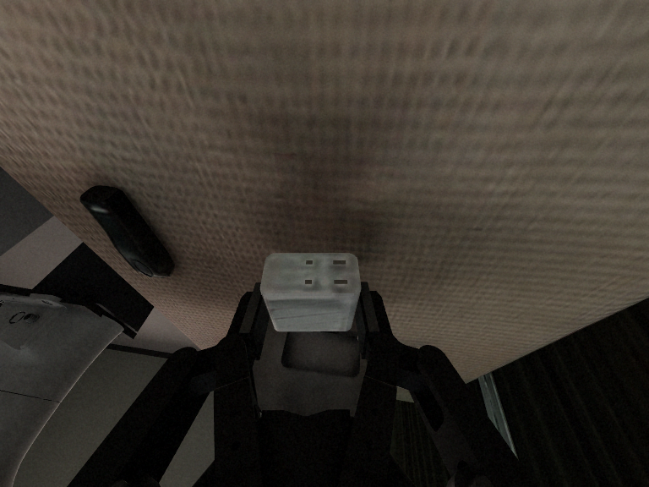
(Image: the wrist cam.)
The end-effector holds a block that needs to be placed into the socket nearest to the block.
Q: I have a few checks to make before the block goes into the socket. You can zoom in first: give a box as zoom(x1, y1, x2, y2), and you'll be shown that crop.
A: zoom(230, 230, 400, 400)
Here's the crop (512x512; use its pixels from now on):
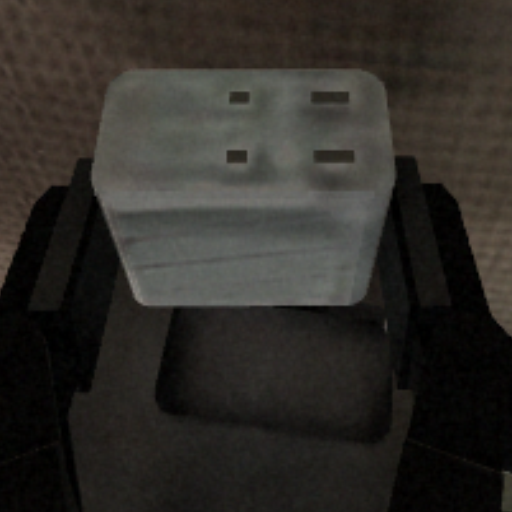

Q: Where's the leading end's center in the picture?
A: (251, 248)

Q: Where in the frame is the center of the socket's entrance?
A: (277, 357)

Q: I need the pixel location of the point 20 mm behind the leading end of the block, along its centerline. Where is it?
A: (249, 206)

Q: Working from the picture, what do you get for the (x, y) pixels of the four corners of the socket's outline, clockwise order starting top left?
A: (179, 278), (395, 307), (390, 447), (148, 412)

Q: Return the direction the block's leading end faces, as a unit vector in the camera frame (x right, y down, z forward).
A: [-0.01, 0.65, 0.76]

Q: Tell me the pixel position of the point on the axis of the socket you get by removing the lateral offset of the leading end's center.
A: (279, 305)

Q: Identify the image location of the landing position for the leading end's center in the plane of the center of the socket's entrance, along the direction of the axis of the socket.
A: (253, 305)

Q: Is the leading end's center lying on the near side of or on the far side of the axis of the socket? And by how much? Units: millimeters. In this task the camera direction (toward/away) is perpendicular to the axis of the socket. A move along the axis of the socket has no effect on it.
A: 13.4 mm to the far side

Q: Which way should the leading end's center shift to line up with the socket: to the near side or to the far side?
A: near side

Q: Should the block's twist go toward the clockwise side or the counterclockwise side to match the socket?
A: clockwise

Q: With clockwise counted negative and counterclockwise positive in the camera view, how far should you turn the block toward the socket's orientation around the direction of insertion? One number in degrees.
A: -8°
